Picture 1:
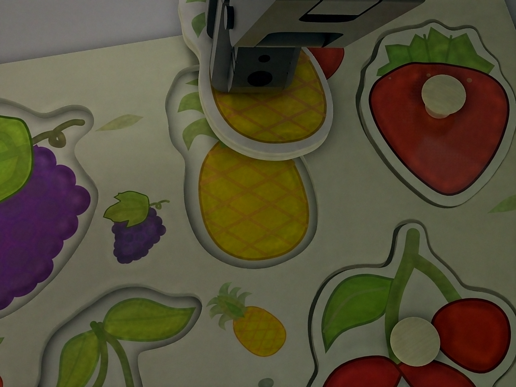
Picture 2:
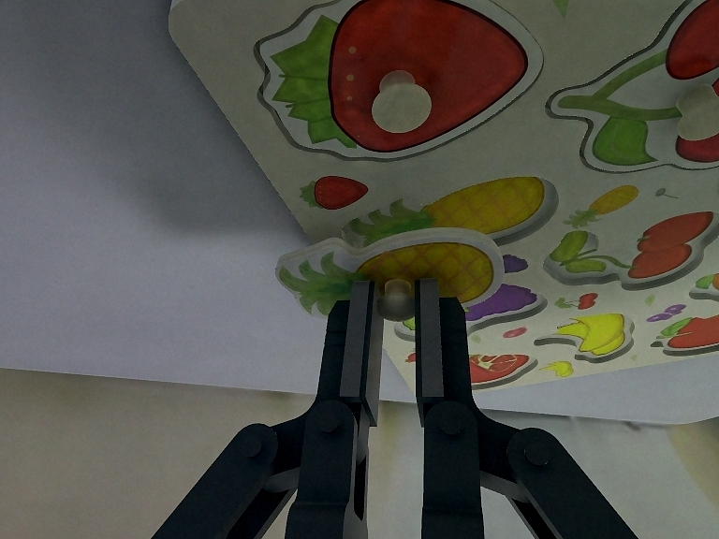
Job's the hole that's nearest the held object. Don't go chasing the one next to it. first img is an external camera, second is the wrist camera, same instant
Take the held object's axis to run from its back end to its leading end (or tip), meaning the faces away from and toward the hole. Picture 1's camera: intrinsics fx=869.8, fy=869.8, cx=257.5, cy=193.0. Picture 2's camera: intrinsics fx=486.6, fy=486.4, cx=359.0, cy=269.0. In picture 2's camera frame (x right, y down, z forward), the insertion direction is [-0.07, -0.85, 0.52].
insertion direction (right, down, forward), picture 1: [-0.03, 0.40, 0.92]
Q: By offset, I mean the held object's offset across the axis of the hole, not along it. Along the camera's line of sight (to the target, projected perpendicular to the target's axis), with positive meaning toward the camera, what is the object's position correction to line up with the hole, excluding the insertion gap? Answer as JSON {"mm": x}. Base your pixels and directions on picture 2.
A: {"mm": -7}
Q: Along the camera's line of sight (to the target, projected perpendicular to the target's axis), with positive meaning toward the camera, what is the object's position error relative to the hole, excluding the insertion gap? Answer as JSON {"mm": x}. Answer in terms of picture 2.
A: {"mm": 7}
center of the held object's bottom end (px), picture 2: (389, 272)
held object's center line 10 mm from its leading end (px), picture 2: (388, 299)
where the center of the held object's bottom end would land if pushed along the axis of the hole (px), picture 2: (383, 226)
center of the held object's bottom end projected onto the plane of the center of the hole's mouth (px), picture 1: (255, 93)
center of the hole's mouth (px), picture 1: (241, 157)
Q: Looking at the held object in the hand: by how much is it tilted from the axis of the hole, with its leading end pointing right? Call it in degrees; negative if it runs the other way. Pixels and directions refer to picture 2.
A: 7
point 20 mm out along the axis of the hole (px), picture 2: (460, 278)
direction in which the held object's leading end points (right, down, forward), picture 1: [-0.16, 0.52, 0.84]
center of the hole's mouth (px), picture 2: (449, 227)
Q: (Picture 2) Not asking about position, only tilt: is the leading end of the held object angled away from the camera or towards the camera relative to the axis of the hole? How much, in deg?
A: away, 8°
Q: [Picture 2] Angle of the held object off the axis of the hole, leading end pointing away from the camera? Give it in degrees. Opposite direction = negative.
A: 8
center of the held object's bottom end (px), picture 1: (257, 62)
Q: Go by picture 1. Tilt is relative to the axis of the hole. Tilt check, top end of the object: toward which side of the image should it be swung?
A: Left
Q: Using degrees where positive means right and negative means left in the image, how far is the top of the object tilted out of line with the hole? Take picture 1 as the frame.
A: 7°
